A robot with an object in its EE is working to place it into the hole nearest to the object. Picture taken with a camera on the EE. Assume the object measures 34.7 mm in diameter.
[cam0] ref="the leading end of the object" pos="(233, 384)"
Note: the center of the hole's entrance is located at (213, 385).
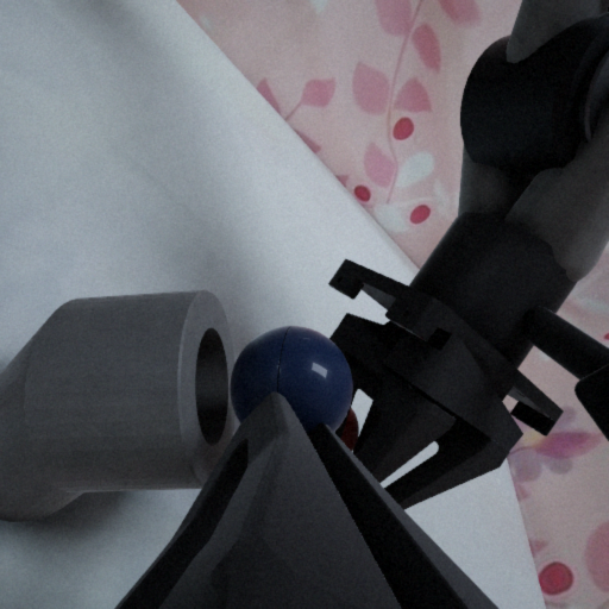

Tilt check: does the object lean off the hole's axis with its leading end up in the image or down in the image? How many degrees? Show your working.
Leading end at (233, 384)
30 mm back along its center line: (335, 388)
If it were straight, that would be at (336, 379)
The difference has a component of 8.7 px down in the image
At about 3.58 px/mm, that's 8.7 / 3.58 = 2.4 mm
Its back end leans asin(2.4 / 30) = 5° that way, so its leading end points up in the image
Answer: up, 5°
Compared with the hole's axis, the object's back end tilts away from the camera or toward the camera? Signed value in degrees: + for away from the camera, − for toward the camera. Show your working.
If it were straight, the object would be seen about 76° from end-on
It's seen about 71° from end-on
Its back end leans 76 - 71 = 5° toward the camera, so its leading end points away from the camera
Answer: -5
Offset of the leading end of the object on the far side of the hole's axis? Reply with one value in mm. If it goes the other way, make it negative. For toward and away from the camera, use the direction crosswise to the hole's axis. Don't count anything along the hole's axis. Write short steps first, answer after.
Leading end at (233, 384), hole at (213, 385)
Gap along the axis ≈ 7.7 mm
Pushed straight in, it lands at (207, 385)
Its miss has a component of 6.1 px toward the camera
Scale that way ≈ 0.96 px/mm
Offset = 6.1 / 0.96 = 6.4 mm
Answer: -6.4
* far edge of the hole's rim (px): (228, 384)
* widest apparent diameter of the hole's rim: 118 px
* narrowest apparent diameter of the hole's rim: 33 px
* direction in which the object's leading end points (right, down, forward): [-0.98, 0.00, 0.18]
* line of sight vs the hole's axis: 74°
